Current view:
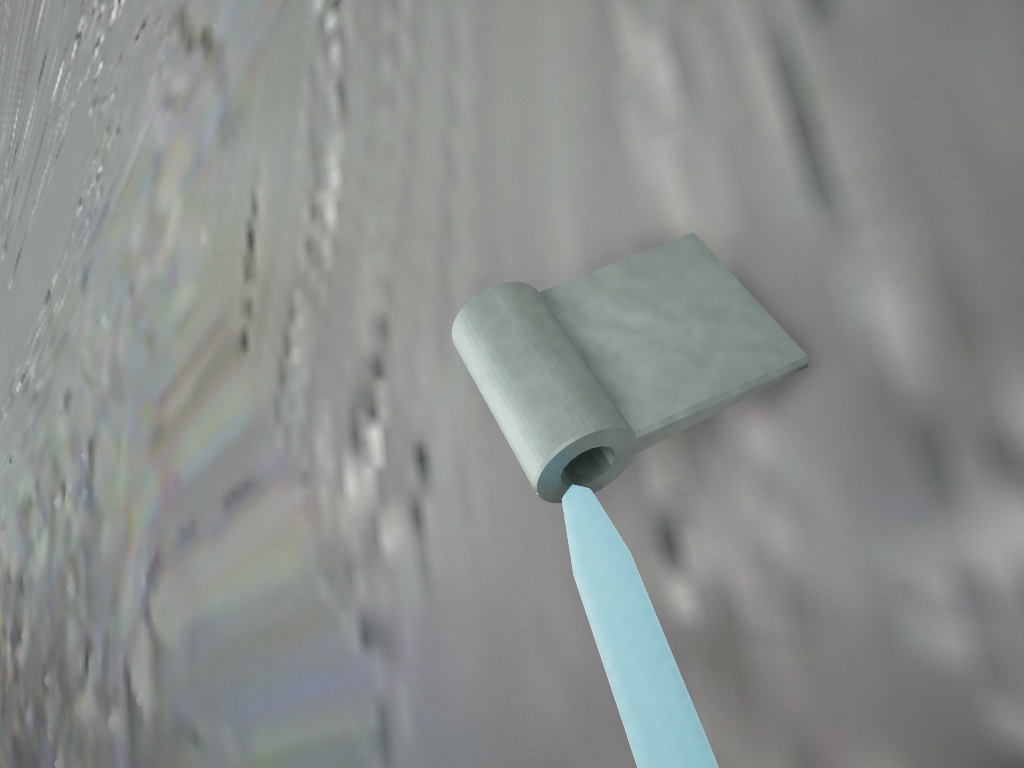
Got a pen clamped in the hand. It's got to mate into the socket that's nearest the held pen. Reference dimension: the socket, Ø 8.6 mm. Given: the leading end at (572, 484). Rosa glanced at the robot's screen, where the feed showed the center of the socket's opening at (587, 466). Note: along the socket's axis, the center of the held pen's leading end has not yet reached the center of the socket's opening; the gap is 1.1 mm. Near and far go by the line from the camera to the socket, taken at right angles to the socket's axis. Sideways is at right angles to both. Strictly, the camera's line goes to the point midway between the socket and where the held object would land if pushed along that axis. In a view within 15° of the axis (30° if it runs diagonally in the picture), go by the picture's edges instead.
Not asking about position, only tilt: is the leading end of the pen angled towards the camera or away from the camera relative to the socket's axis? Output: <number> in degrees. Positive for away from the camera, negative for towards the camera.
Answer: 4

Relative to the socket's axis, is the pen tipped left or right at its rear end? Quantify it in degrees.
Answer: 9° left

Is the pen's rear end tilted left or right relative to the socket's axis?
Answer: Left
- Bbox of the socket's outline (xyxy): [560, 446, 614, 486]
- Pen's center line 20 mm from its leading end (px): (619, 612)
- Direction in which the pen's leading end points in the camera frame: [-0.25, -0.73, 0.63]
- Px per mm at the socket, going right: 7.0
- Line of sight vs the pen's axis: 59°
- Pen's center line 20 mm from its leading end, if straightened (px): (643, 604)
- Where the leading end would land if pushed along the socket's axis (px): (568, 478)
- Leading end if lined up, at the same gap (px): (591, 473)
